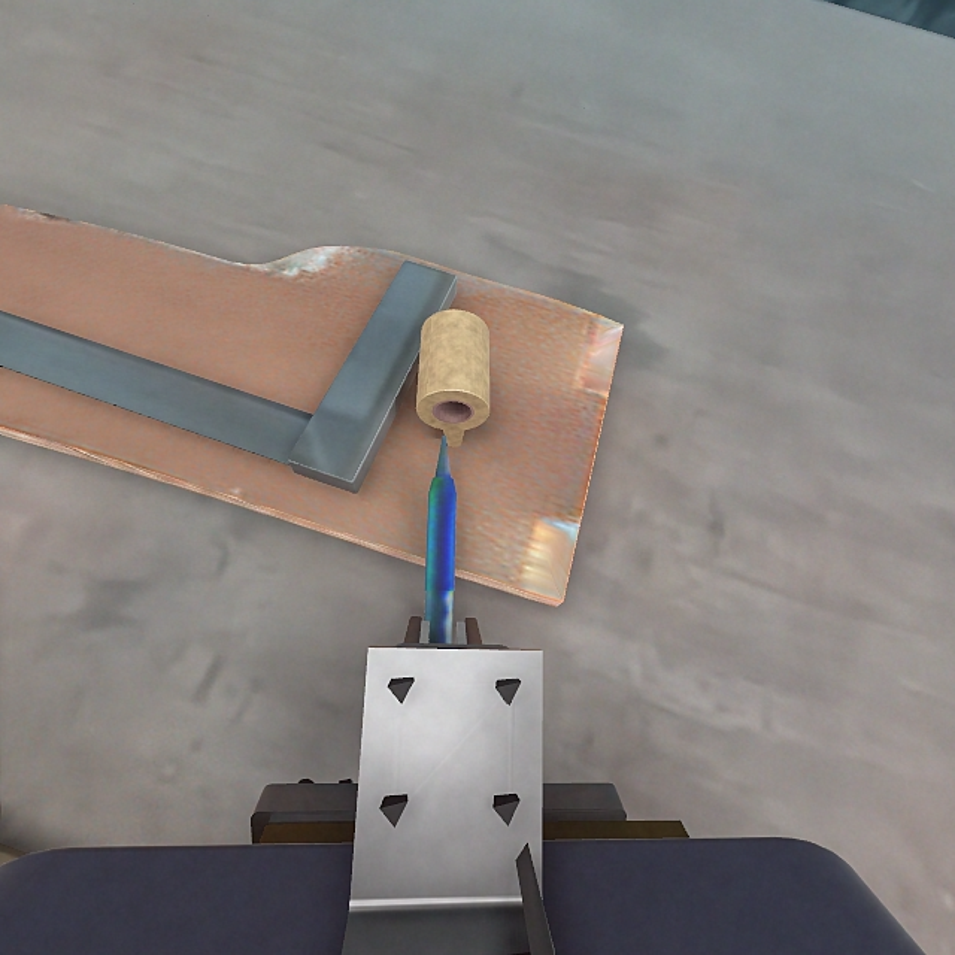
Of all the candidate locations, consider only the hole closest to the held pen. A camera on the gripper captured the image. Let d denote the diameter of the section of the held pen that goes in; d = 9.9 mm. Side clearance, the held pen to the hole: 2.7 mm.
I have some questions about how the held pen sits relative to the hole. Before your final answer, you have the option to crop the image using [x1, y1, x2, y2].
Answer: [350, 340, 530, 520]
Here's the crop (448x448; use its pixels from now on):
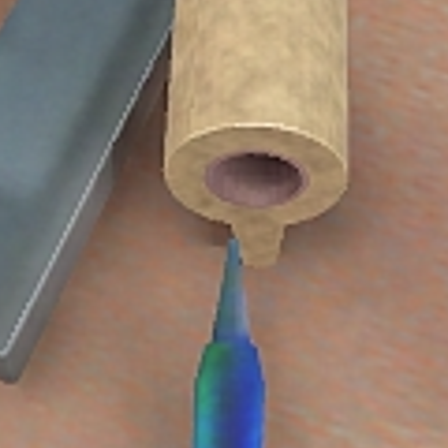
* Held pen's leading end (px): (233, 239)
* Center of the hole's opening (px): (256, 179)
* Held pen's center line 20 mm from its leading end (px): (230, 356)
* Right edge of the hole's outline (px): (302, 181)
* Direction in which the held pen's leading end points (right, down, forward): [0.01, -0.97, 0.23]
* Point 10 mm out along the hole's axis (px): (254, 230)
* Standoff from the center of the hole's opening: 10.0 mm
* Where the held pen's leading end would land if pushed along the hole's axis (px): (235, 189)
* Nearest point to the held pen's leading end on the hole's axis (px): (254, 230)
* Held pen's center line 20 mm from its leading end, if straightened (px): (229, 348)
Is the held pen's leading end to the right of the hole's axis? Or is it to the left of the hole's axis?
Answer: Left
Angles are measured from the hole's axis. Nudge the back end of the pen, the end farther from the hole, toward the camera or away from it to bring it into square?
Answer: Toward the camera
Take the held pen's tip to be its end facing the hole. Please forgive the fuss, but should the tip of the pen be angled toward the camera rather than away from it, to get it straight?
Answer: No
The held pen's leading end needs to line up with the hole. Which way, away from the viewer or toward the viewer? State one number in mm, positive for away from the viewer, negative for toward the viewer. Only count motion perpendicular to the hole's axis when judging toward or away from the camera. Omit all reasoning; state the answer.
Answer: -3.2
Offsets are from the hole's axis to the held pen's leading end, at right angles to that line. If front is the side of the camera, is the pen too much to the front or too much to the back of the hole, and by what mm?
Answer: Too much to the back, 3.2 mm.
